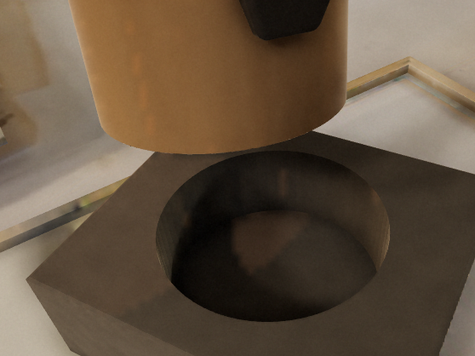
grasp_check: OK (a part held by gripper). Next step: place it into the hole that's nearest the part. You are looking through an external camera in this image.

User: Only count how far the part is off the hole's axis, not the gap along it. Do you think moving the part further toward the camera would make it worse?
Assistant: No

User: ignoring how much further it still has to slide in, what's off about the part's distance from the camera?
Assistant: it's too far

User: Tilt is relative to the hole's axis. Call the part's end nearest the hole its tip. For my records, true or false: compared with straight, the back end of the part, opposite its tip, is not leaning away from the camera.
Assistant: False

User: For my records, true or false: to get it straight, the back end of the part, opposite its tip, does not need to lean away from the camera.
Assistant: True

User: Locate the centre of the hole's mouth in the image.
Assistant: (271, 224)

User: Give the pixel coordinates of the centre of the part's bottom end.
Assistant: (223, 102)

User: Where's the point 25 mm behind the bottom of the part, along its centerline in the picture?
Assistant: (212, 7)

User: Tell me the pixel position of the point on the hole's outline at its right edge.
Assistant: (386, 212)

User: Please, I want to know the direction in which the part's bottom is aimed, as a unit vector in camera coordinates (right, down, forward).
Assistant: [0.08, 0.81, 0.58]

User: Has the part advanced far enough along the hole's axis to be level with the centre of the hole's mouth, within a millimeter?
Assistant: no

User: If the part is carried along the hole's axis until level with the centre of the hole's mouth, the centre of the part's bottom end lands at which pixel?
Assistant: (234, 183)
